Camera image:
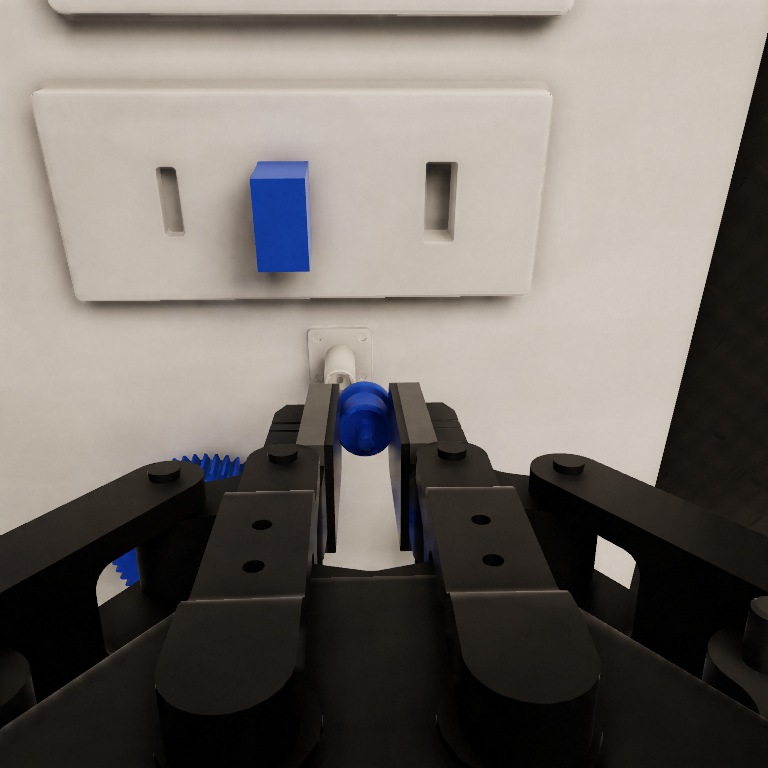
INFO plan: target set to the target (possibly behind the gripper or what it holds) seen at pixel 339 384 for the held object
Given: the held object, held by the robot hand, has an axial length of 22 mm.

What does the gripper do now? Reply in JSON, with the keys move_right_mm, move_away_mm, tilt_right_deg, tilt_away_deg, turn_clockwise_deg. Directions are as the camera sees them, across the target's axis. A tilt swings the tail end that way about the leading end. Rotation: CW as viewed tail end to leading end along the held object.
{"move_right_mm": -6.1, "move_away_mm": 2.6, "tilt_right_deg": 1, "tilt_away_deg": 10, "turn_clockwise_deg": 0}
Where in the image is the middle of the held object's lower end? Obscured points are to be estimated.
(364, 407)
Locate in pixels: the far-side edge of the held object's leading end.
(364, 433)
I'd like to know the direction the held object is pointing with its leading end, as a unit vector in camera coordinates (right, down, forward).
[-0.04, -0.33, 0.94]
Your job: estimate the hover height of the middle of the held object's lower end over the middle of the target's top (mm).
15.8 mm
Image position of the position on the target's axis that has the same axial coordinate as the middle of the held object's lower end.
(339, 416)
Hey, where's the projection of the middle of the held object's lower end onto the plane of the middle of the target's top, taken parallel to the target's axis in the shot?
(362, 375)
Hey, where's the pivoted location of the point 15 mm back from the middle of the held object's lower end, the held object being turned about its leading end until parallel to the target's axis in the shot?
(365, 442)
